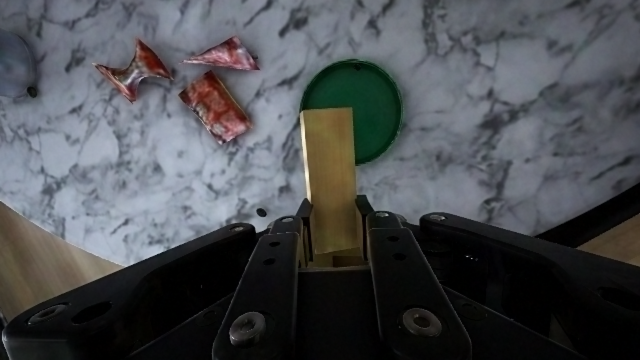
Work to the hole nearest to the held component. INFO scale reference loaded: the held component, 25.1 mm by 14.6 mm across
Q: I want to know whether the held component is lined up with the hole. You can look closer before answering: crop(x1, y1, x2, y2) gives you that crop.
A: crop(140, 80, 420, 360)
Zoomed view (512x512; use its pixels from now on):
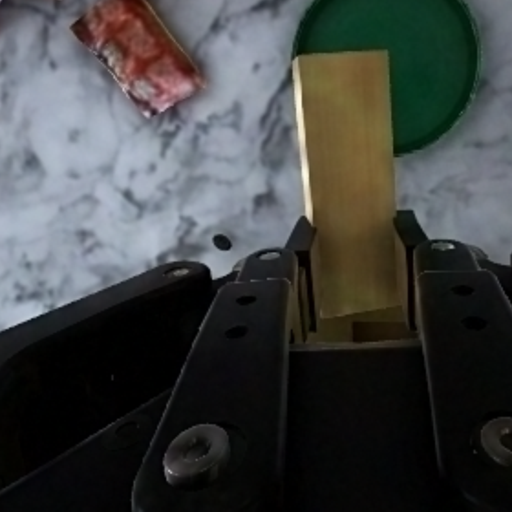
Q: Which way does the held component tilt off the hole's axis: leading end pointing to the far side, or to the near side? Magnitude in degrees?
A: 14 degrees to the near side
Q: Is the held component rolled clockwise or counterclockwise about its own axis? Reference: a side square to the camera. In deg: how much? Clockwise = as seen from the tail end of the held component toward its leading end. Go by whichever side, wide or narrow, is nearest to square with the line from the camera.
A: 13 degrees counterclockwise
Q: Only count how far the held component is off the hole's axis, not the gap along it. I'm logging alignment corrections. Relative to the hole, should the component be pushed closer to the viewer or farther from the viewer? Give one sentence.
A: It should be pushed farther from the viewer.
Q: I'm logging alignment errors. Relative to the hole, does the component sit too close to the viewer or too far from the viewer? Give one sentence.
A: It sits too close to the viewer.
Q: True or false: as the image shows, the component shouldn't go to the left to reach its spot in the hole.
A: True
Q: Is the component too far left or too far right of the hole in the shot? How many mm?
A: Left, 9.1 mm
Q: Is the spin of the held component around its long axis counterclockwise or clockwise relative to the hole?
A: Counterclockwise
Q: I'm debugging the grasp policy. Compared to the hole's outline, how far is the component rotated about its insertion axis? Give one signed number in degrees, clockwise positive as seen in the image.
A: -20°
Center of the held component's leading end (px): (356, 301)
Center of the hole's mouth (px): (386, 338)
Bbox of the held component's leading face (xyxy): [313, 286, 401, 319]
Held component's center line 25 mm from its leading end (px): (350, 226)
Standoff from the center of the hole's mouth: 23.4 mm
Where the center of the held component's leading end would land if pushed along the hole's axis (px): (360, 355)
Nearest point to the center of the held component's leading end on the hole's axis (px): (383, 285)
